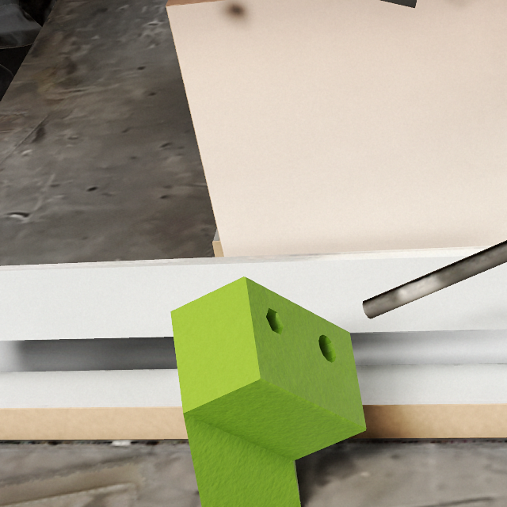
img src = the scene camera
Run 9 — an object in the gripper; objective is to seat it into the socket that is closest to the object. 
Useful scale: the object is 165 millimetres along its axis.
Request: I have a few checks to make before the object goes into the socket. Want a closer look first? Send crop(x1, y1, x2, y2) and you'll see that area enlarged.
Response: crop(240, 220, 430, 410)
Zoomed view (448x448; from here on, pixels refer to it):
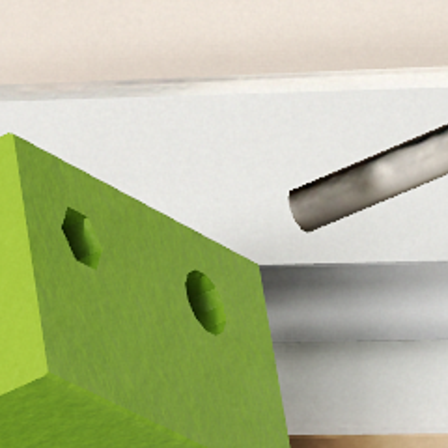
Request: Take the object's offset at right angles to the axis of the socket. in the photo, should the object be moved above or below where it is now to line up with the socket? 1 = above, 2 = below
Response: 2
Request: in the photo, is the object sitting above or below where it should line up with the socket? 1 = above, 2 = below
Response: 1
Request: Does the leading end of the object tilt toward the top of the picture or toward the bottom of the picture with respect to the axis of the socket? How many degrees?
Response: 1 degree up
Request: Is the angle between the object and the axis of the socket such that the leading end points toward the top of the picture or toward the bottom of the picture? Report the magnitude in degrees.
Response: 1 degree up
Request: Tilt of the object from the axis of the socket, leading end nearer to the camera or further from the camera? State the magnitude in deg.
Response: 1 degree nearer
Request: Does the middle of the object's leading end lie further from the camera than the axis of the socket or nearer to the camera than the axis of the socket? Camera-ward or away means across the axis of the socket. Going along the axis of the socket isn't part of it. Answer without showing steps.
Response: Nearer
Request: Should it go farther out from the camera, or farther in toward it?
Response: Farther out from the camera, 1.3 mm.
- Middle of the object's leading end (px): [300, 211]
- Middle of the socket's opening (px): [205, 302]
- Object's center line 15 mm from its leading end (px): [387, 174]
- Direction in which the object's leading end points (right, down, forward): [-0.81, 0.37, 0.45]
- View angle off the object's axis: 66 degrees
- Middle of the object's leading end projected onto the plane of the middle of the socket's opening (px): [184, 263]
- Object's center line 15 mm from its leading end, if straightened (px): [385, 172]
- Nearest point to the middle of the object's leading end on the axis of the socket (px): [322, 250]
